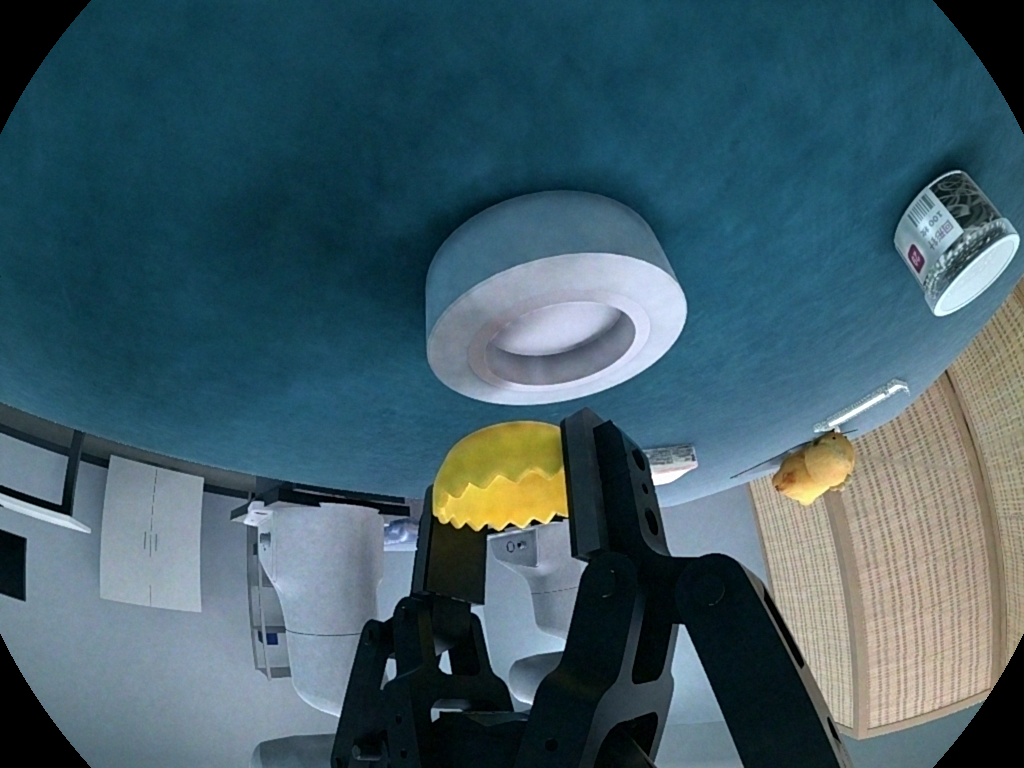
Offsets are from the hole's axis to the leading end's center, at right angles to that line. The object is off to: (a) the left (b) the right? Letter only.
a
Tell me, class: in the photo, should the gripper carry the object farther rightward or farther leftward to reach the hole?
It should carry it farther rightward.
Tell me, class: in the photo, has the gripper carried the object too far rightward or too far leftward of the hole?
It has carried it too far leftward.
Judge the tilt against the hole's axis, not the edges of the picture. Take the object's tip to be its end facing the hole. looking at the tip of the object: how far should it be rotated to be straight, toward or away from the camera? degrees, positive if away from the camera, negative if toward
-8°
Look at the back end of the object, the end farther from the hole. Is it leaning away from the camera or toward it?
Toward it
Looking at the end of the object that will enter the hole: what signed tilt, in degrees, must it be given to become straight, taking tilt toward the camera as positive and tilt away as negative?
8°
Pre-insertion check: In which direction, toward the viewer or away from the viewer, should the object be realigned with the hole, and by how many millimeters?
Toward the viewer, 8.0 mm
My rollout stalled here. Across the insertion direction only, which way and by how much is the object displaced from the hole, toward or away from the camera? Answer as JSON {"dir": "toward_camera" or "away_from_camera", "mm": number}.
{"dir": "away_from_camera", "mm": 8.0}
